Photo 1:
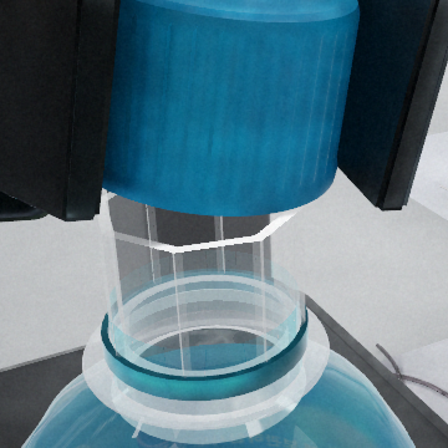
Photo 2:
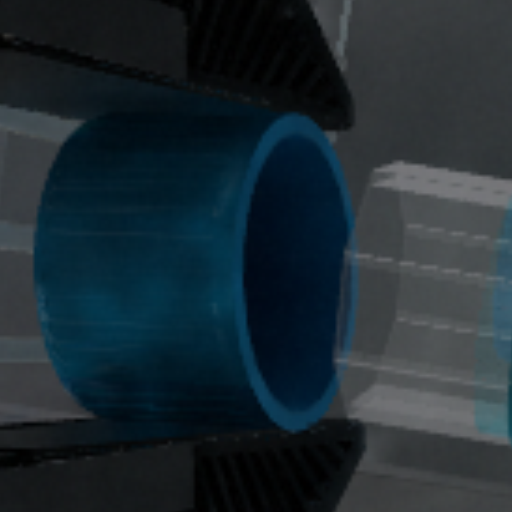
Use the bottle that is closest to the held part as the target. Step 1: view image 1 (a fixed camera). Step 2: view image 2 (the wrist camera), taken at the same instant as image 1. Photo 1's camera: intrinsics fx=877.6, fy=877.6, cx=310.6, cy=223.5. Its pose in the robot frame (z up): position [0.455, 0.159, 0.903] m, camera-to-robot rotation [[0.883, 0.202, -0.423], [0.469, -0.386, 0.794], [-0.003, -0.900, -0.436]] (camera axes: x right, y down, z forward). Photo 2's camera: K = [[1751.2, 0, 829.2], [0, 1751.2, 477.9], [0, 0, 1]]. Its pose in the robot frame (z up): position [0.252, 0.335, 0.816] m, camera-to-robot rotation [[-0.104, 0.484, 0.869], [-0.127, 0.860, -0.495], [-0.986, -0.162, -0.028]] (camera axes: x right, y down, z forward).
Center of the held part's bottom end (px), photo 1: x=202, y=152
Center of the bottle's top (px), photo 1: x=198, y=203
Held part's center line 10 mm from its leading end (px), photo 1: x=211, y=69
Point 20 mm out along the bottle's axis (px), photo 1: x=187, y=42
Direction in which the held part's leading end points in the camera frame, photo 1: [-0.16, 0.88, 0.45]
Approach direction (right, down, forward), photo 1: [0.00, 0.90, 0.44]
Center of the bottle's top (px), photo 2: x=372, y=288
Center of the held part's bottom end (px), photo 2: x=302, y=274
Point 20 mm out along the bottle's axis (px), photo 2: x=169, y=255
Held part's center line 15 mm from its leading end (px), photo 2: x=157, y=270
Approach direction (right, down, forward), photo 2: [0.99, 0.16, 0.03]
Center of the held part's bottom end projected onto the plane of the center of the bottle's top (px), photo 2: x=380, y=287
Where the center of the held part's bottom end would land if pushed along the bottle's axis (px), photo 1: x=205, y=213
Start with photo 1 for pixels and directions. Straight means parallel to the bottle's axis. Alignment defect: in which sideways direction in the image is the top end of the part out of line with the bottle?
Right
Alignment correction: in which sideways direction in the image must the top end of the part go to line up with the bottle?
Left
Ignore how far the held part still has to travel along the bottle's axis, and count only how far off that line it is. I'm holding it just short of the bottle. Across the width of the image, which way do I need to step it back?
To the left.
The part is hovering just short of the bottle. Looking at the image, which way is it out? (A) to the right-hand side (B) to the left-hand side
A
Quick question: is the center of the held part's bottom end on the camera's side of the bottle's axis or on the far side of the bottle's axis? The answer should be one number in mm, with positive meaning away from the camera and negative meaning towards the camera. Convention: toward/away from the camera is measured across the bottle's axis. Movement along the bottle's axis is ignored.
-3.0
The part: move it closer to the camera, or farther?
Farther
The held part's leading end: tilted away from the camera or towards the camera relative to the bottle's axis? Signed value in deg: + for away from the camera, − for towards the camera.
3
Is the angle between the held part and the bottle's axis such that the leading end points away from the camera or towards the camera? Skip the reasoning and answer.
Away
